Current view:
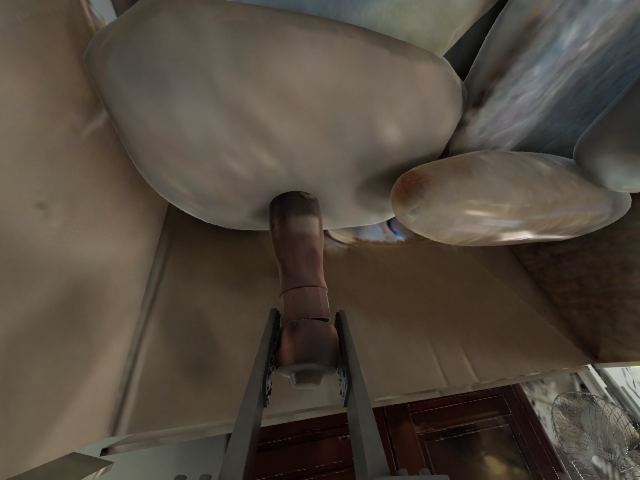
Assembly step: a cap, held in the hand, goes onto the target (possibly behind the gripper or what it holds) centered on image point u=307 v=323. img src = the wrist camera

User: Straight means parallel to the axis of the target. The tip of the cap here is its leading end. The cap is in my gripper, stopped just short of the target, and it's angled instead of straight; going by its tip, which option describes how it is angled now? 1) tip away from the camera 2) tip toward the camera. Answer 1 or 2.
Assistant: 1
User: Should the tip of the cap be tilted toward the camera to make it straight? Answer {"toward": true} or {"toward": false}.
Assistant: {"toward": true}
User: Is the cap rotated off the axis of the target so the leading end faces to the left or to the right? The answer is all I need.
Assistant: right
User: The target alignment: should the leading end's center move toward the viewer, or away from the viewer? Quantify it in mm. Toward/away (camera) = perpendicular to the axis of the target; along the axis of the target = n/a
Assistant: Can't tell exactly from this view: somewhere between 7.0 mm toward and 8.0 mm away. A closer look or another angle would help.
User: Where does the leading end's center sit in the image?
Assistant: (307, 332)
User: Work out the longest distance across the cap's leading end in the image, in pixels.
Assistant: 58
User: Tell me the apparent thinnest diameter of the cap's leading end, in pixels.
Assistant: 24
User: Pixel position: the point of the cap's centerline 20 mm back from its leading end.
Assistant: (306, 365)
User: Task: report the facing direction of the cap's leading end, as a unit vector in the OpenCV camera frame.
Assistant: [-0.01, -0.70, 0.71]
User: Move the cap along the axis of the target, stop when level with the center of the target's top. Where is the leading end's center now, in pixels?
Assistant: (306, 323)
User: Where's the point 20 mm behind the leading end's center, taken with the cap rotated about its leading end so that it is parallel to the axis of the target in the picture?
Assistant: (311, 366)
